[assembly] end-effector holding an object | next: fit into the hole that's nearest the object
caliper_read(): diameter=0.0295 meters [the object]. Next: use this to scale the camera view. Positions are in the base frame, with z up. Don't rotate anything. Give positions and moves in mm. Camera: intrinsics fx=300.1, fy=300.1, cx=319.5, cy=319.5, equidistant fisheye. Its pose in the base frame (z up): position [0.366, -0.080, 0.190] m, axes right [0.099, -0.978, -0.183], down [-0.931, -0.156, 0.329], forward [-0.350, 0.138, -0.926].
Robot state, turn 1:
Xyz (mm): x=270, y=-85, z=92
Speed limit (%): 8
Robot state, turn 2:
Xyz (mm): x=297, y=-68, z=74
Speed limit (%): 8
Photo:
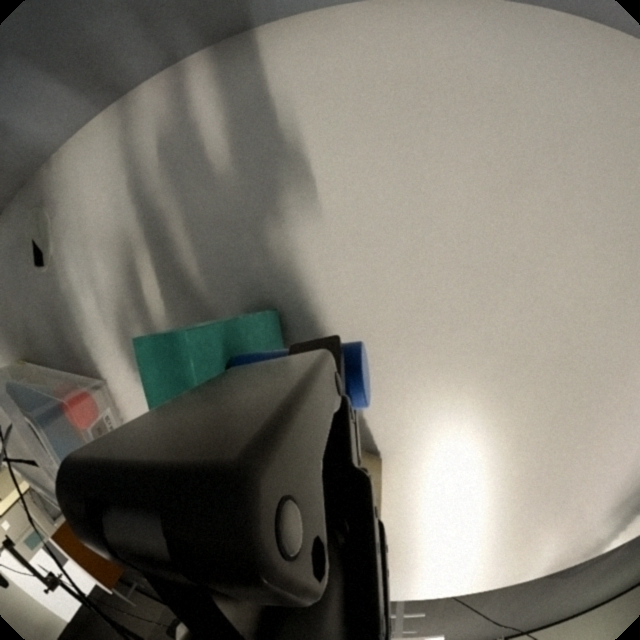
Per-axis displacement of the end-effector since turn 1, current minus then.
x=27, y=17, z=-18
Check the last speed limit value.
8%
